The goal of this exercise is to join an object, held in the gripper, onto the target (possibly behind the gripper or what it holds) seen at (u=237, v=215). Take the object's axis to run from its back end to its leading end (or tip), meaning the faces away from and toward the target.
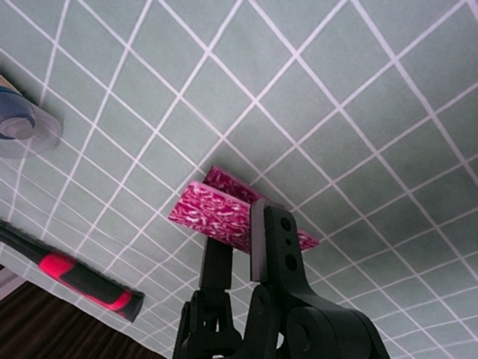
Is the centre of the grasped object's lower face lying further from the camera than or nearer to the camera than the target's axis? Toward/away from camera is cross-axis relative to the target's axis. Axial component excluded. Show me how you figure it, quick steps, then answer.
Leading end at (239, 226), target at (237, 215)
Gap along the axis ≈ 38.2 mm
Pushed straight on, it lands at (245, 198)
Its miss has a component of 19.2 px nearer to the camera
Scale that way ≈ 0.91 px/mm
Offset = 19.2 / 0.91 = 21.1 mm
Answer: nearer
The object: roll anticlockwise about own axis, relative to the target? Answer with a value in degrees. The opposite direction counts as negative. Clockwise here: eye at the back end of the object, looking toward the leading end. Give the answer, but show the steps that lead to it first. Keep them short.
Across its leading end, its midline runs from (178, 198) to (288, 249)
Matched to the target, that would run from (179, 198) to (288, 249)
So it's rolled about 1° anticlockwise
Answer: 1
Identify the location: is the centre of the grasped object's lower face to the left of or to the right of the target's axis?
right
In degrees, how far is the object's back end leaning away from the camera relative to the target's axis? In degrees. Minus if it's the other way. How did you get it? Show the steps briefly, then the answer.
Leading end at (239, 226)
10 mm back along its center line: (236, 241)
If it were straight, that would be at (237, 237)
The difference has a component of 4.7 px further from the camera
At about 1.18 px/mm, that's 4.7 / 1.18 = 4.0 mm
Its back end leans asin(4.0 / 10) = 24° that way, so its leading end points nearer to the camera
Answer: 24
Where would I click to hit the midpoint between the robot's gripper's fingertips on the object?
(239, 226)
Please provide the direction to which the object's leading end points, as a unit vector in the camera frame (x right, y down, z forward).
[0.19, -0.73, 0.65]
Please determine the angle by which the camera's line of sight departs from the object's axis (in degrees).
64°
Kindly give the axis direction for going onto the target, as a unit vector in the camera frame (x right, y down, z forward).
[0.14, -0.41, 0.90]
